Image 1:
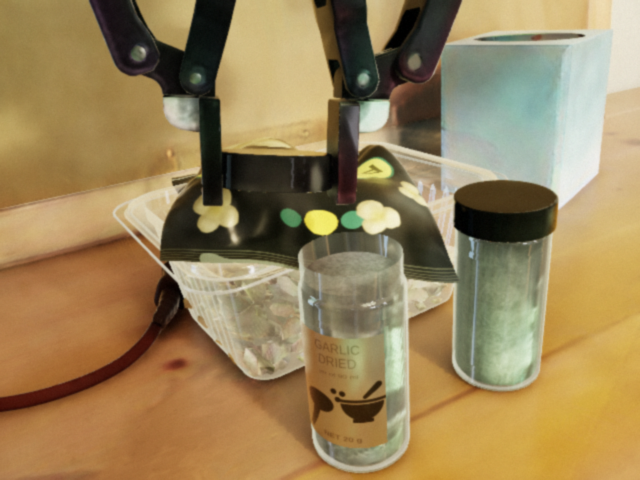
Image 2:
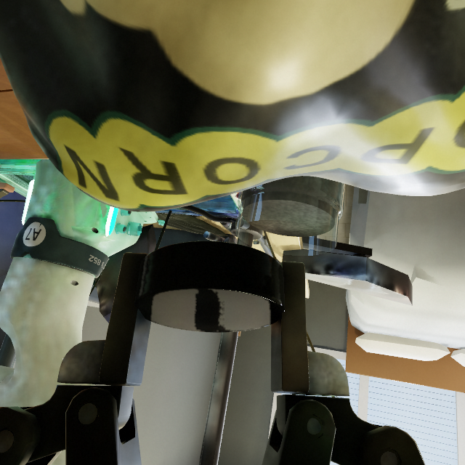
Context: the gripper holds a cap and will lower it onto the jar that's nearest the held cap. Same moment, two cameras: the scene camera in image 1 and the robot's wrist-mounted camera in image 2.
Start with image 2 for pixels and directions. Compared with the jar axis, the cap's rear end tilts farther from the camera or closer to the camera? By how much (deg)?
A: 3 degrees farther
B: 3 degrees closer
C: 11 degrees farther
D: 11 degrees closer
D
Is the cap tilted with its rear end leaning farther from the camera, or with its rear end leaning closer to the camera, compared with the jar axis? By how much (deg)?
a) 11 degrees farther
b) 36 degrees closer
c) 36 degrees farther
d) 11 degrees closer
d
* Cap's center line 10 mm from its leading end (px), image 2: (210, 304)
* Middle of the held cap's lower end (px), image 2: (212, 274)
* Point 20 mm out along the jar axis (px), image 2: (280, 268)
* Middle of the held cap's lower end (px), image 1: (274, 185)
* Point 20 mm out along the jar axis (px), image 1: (348, 223)
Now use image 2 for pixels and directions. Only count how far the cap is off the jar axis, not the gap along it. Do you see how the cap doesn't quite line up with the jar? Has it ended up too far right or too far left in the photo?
It's ended up too far left.
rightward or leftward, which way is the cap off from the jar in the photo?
leftward
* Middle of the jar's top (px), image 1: (351, 272)
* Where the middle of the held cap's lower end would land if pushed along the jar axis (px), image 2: (229, 186)
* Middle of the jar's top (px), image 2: (287, 220)
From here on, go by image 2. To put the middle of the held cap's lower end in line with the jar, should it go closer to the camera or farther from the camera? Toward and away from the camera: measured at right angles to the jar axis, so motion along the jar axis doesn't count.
Farther
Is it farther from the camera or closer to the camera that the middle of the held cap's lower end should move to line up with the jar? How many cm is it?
Farther, 2.17 cm
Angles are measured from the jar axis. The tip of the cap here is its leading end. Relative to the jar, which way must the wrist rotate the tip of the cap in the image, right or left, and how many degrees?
Right, 9 degrees
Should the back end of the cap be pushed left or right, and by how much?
Left, 9°
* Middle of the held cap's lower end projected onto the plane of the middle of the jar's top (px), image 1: (282, 258)
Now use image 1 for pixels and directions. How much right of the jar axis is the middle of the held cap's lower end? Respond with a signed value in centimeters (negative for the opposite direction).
-2.66
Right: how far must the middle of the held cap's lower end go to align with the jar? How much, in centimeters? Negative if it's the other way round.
2.66
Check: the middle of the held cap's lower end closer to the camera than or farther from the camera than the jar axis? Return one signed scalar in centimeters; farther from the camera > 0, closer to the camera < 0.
1.71
